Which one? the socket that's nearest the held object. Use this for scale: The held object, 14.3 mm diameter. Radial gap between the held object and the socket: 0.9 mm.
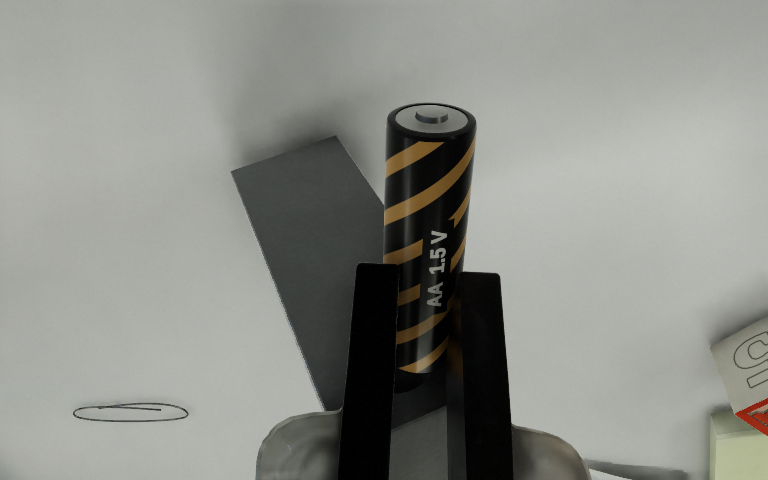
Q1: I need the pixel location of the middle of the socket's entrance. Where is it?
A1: [396, 359]
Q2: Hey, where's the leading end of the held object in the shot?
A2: [418, 350]
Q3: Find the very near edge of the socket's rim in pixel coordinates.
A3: [402, 392]
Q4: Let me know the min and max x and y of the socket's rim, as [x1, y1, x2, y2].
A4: [357, 328, 436, 393]
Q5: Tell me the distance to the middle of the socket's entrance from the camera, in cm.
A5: 13.4 cm
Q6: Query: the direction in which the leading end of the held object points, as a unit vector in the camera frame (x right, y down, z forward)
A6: [-0.01, 0.84, 0.55]
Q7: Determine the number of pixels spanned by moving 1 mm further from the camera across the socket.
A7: 4.0
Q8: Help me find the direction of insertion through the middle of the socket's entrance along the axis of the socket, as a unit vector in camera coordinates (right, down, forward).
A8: [0.15, 0.74, 0.66]
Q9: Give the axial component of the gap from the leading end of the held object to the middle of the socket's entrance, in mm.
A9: 3.1 mm
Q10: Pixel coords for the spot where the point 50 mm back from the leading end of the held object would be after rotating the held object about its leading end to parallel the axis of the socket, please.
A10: [380, 135]
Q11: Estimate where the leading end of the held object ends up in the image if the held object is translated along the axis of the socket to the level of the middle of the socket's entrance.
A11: [419, 359]
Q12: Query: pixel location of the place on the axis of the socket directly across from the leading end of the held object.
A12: [394, 350]
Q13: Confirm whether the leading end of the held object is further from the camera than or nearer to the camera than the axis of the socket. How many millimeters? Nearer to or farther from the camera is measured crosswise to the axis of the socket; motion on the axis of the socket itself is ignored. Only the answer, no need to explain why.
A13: nearer, 1.2 mm
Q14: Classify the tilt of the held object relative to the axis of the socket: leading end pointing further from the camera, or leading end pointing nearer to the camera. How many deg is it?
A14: nearer, 7°
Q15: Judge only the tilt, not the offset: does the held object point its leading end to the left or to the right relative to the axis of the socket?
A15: left
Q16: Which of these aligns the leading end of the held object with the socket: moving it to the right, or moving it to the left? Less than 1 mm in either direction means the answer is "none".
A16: left
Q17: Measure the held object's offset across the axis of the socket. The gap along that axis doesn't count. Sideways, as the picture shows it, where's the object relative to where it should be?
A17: Too far right
